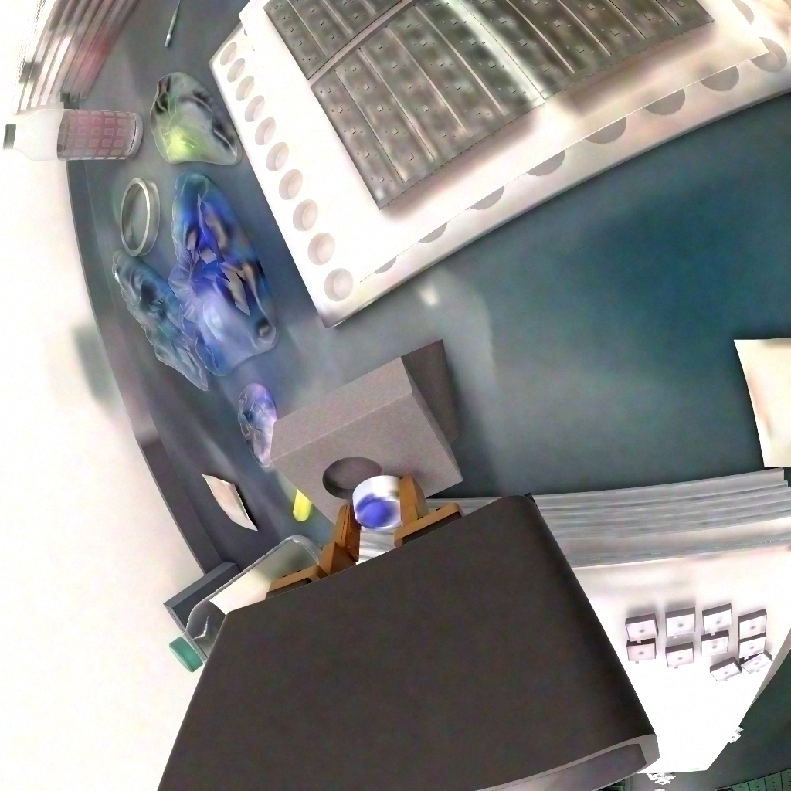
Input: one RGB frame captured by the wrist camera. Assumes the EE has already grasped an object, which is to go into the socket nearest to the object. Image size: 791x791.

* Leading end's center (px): [381, 495]
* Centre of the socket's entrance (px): [353, 479]
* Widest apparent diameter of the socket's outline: 62 px
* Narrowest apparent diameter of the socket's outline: 42 px
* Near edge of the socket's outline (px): [349, 457]
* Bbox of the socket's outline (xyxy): [322, 456, 384, 499]
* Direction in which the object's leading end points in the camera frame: [-0.17, -0.56, 0.81]
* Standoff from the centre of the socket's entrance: 2.7 mm
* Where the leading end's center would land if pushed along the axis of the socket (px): [380, 491]

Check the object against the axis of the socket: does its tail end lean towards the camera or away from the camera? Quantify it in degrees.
0 degrees

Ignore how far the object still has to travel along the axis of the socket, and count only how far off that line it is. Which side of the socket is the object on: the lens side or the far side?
the far side

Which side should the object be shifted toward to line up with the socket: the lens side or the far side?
the lens side
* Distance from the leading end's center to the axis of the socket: 18.5 mm
